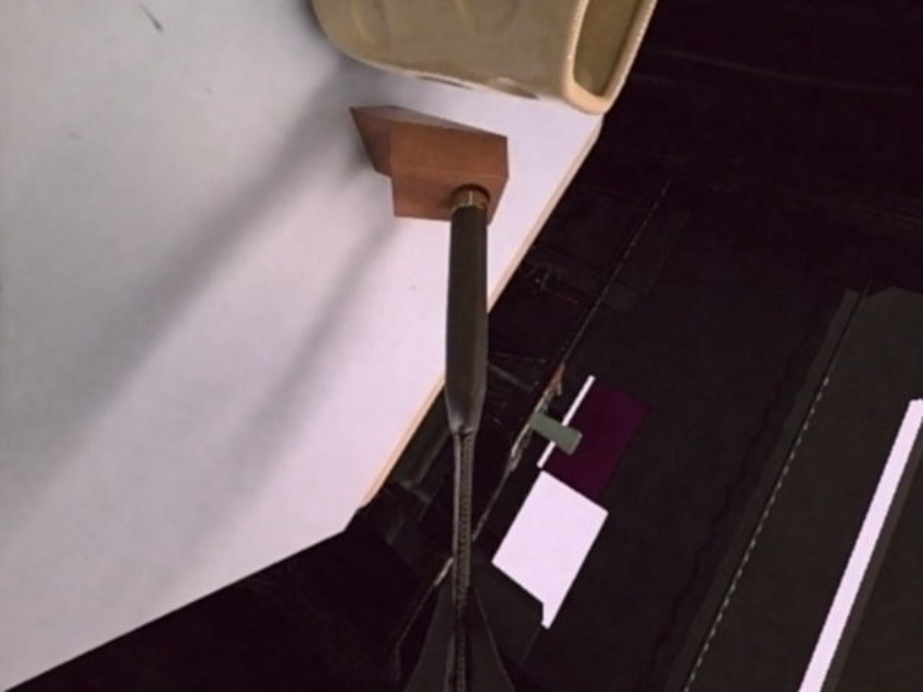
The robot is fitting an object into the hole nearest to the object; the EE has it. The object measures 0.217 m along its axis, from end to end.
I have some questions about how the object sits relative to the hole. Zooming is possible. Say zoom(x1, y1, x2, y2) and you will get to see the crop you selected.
zoom(400, 130, 580, 310)
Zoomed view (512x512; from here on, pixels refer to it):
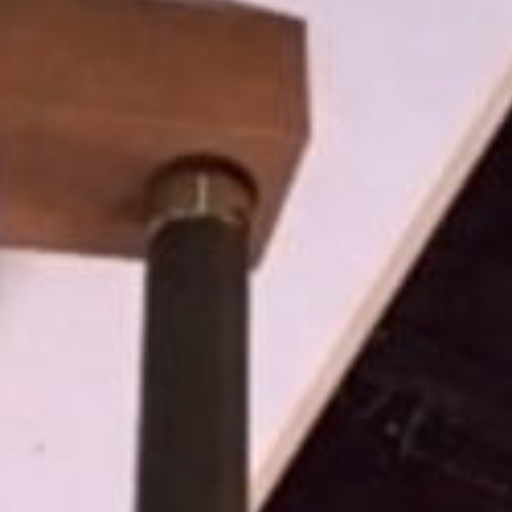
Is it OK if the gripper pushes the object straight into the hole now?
Yes. It's lined up and straight, so slide it straight in.
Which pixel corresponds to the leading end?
(199, 201)
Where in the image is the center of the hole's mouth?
(200, 196)
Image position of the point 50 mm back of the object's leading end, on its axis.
(200, 463)
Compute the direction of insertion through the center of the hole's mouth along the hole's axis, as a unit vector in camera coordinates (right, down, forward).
[0.00, -0.97, 0.24]
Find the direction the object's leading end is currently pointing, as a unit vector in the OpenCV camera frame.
[0.00, -0.98, 0.21]
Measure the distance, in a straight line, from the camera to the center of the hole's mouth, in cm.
17.9 cm
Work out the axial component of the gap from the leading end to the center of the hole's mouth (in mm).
1.1 mm
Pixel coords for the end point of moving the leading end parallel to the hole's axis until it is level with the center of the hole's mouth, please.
(199, 196)
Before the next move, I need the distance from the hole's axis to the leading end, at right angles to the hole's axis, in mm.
0.2 mm
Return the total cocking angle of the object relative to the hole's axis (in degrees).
2°
